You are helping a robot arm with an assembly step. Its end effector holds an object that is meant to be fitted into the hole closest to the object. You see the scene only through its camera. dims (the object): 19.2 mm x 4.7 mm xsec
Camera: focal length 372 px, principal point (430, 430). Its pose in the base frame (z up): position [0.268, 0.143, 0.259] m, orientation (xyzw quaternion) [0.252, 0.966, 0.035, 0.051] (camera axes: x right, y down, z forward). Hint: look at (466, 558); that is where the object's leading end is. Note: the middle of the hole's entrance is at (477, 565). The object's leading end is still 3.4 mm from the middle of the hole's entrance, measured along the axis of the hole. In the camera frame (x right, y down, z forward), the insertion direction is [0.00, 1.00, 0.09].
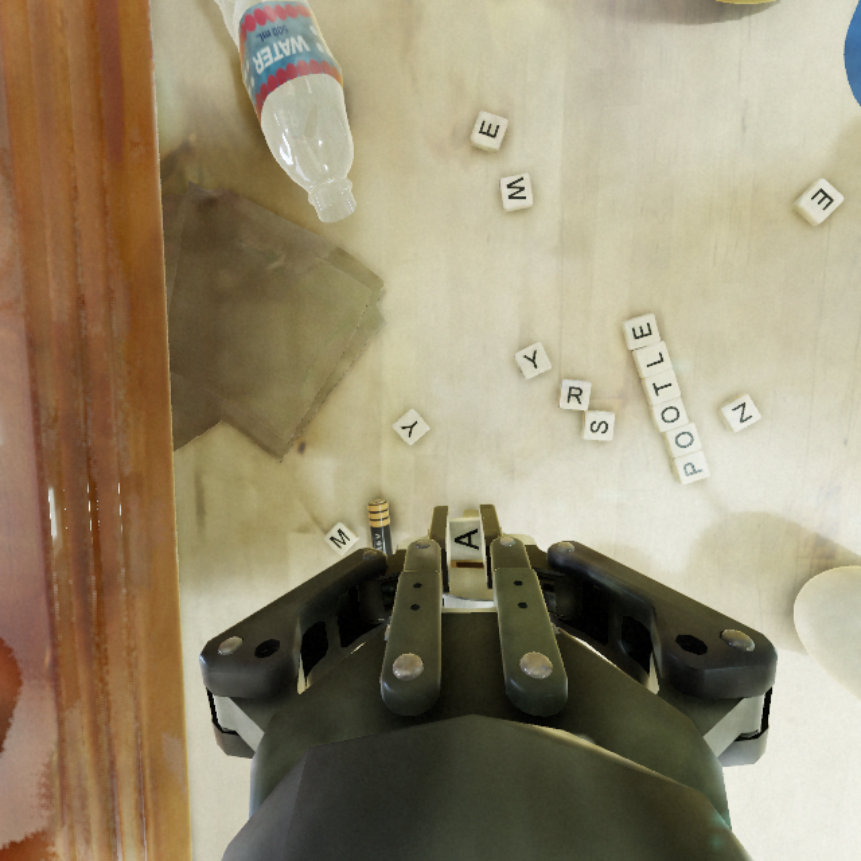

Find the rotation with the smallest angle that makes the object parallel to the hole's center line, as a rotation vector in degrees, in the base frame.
[1, 0, -3]

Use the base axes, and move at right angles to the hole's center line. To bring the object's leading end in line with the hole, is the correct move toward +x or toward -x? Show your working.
Move to the right ≈ 5.2 mm, along [-0.87, 0.49, 0.03]
Move away from the viewer ≈ 0.5 mm, along [-0.03, 0.02, -1.00]
x: 5.2 × -0.87 + 0.5 × -0.03 = -4.5 mm
Answer: -x

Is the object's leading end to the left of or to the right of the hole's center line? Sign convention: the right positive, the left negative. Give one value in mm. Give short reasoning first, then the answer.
Leading end at (466, 558), hole at (477, 565)
Gap along the axis ≈ 3.4 mm
Pushed straight in, it lands at (466, 565)
Its miss has a component of 11.1 px to the left
Scale that way ≈ 2.12 px/mm
Offset = 11.1 / 2.12 = 5.2 mm
Answer: -5.2

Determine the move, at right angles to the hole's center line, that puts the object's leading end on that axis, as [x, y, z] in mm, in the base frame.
[-4.6, 2.6, -0.3]

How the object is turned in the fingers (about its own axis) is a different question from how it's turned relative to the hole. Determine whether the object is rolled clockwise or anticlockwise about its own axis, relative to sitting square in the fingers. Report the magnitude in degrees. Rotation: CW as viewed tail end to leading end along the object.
1° anticlockwise

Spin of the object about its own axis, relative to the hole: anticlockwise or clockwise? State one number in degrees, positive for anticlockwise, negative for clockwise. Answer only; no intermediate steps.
1

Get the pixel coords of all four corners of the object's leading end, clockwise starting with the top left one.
(446, 556), (486, 555), (487, 559), (446, 560)

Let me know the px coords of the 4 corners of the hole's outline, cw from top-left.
(456, 561), (498, 563), (499, 568), (456, 567)

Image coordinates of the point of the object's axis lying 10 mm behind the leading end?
(465, 537)

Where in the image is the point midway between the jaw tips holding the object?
(464, 524)

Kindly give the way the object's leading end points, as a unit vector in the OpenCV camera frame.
[0.06, 0.99, 0.10]

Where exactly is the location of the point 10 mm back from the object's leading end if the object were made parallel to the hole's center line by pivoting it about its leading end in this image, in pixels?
(466, 537)

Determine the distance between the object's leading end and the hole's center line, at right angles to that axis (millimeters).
5.3
